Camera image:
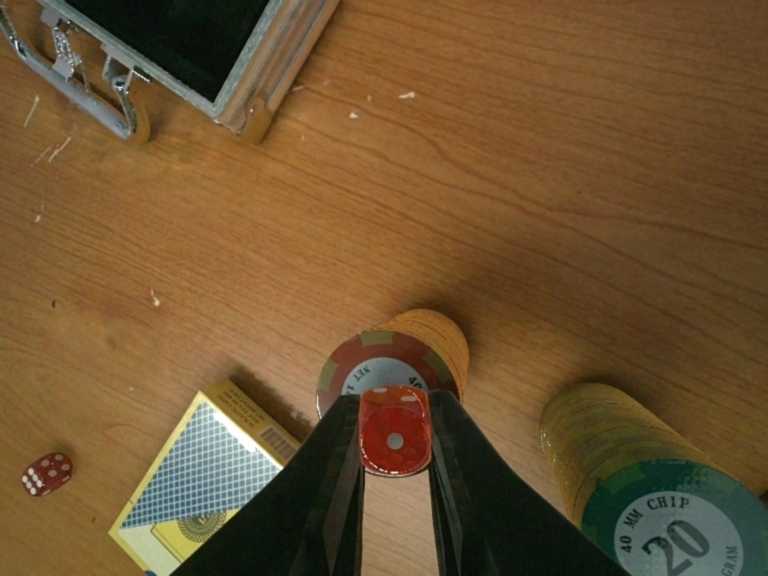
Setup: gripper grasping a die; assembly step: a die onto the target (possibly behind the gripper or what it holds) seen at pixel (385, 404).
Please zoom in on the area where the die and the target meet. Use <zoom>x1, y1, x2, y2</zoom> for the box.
<zoom>230, 230, 540, 540</zoom>
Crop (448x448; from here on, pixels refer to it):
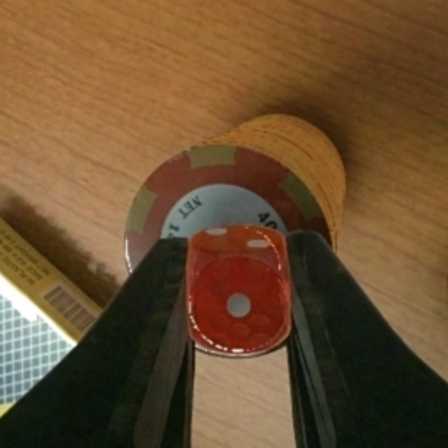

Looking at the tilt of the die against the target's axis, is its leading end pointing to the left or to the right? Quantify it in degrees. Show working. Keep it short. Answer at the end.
Leading end at [237, 266]
10 mm back along its center line: [238, 289]
If it were straight, that would be at [224, 287]
The difference has a component of 13.7 px to the right
At about 6.04 px/mm, that's 13.7 / 6.04 = 2.3 mm
Its tail end leans asin(2.3 / 10) = 13° that way, so its leading end points to the left
Answer: Left, 13°

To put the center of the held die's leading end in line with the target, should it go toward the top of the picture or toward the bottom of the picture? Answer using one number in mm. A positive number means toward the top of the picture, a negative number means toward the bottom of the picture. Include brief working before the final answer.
Leading end at [237, 266], target at [224, 251]
Gap along the axis ≈ 2.1 mm
Pushed straight on, it lands at [240, 262]
Its miss has a component of 9.7 px toward the bottom of the picture
Scale that way ≈ 5.41 px/mm
Offset = 9.7 / 5.41 = 1.8 mm
Answer: 1.8

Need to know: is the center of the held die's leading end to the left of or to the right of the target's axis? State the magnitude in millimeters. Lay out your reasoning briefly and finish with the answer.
Leading end at [237, 266], target at [224, 251]
Gap along the axis ≈ 2.1 mm
Pushed straight on, it lands at [240, 262]
Its miss has a component of 16.3 px to the right
Scale that way ≈ 5.33 px/mm
Offset = 16.3 / 5.33 = 3.1 mm
Answer: Right, 3.1 mm

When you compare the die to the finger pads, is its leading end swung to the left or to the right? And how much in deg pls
0°

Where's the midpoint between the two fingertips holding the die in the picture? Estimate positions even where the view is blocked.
[237, 264]

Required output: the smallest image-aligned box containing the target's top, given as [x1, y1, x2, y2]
[124, 144, 333, 359]

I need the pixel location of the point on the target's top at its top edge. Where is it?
[224, 144]

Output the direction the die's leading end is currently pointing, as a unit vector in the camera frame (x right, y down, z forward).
[0.02, -0.05, 1.00]

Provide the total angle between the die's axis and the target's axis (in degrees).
13°
